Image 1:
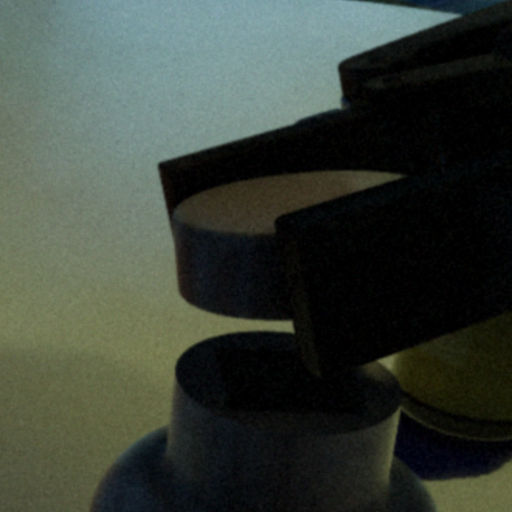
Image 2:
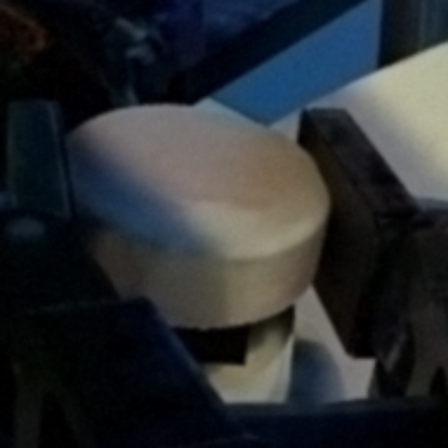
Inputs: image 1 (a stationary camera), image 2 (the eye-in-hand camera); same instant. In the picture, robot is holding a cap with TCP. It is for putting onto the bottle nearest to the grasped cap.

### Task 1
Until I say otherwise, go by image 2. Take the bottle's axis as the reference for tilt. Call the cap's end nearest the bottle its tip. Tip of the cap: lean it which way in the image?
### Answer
Right

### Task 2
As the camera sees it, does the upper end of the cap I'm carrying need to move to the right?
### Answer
No

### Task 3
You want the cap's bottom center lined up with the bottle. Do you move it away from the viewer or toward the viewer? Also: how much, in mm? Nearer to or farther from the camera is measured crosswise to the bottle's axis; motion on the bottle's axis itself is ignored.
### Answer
away, 1.7 mm

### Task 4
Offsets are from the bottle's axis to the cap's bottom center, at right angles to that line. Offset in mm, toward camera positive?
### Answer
1.7 mm

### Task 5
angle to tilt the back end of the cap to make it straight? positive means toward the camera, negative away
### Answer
+9.4°

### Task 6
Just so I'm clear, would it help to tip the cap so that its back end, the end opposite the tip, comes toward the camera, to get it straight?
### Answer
Yes
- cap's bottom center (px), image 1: [314, 279]
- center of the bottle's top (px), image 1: [289, 379]
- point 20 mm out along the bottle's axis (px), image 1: [306, 257]
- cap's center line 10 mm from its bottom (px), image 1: [309, 214]
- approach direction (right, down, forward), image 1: [-0.15, 0.91, 0.39]
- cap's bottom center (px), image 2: [182, 242]
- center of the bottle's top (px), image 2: [184, 309]
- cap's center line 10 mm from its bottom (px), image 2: [192, 184]
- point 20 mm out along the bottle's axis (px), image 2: [182, 216]
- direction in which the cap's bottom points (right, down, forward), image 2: [-0.05, 0.89, 0.45]
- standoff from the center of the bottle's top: 16.5 mm
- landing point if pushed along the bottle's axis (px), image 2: [183, 317]
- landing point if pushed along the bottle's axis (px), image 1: [300, 379]
